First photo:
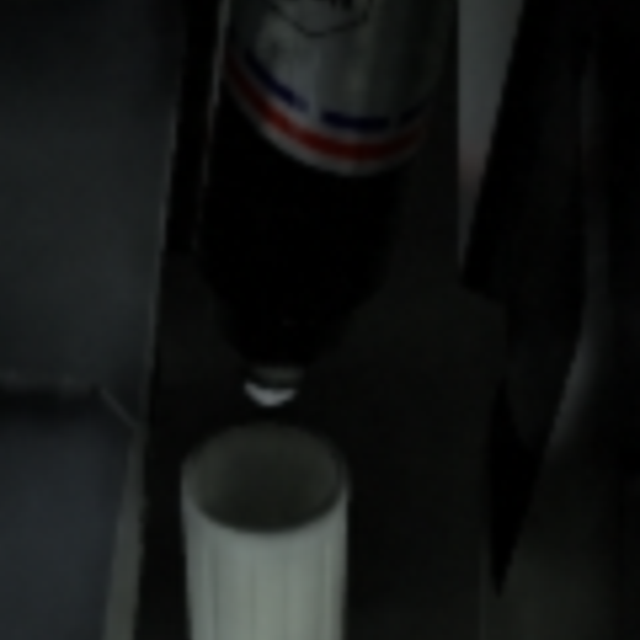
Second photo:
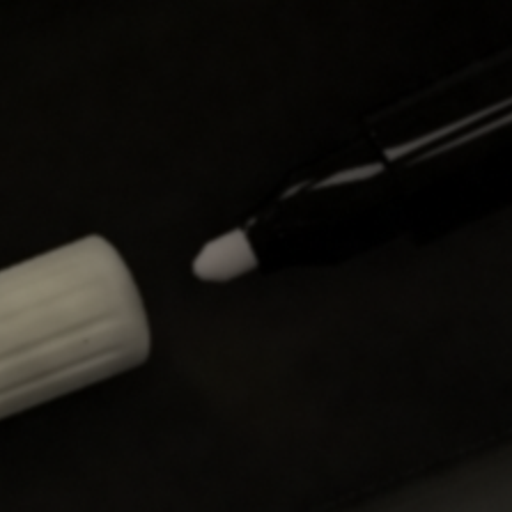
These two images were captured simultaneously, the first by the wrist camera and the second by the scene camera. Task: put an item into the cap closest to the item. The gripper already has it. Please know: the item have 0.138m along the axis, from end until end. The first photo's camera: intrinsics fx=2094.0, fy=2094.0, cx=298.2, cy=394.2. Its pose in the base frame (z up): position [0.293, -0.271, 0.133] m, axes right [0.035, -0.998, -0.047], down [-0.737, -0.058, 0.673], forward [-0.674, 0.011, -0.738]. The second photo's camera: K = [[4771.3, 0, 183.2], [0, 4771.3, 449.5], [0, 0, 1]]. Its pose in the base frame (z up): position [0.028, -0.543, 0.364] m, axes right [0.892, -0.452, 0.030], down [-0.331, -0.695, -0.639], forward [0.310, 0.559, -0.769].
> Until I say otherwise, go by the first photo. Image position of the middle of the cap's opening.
[264, 472]
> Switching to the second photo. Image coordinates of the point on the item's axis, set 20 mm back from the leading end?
[374, 187]
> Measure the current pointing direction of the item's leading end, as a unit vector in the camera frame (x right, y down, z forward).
[-0.90, 0.43, -0.06]
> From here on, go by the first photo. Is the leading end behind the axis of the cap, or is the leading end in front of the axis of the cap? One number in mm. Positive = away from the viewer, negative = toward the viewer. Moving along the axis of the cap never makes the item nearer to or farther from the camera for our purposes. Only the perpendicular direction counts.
0.0
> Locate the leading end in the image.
[268, 397]
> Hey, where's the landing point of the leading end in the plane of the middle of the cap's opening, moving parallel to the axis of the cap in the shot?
[269, 471]
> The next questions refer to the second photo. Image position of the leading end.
[193, 273]
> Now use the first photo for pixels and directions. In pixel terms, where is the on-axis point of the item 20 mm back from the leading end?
[291, 246]
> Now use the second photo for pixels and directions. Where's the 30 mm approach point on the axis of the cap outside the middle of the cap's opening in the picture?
[381, 196]
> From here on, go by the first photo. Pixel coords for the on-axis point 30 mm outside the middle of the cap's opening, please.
[260, 174]
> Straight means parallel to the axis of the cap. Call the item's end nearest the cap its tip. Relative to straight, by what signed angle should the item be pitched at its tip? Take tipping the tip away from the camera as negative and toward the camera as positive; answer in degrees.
+15°
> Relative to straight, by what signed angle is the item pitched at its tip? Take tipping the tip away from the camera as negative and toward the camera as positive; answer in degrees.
-15°
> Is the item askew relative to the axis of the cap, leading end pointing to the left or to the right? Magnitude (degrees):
5 degrees left
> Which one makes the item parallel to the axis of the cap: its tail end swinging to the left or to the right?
Left
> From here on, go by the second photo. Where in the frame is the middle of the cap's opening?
[118, 299]
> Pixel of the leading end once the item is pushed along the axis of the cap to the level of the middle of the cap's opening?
[120, 302]
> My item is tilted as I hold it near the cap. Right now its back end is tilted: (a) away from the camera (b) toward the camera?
b
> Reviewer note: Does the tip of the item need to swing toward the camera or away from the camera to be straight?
The tip needs to swing 15° toward the camera.
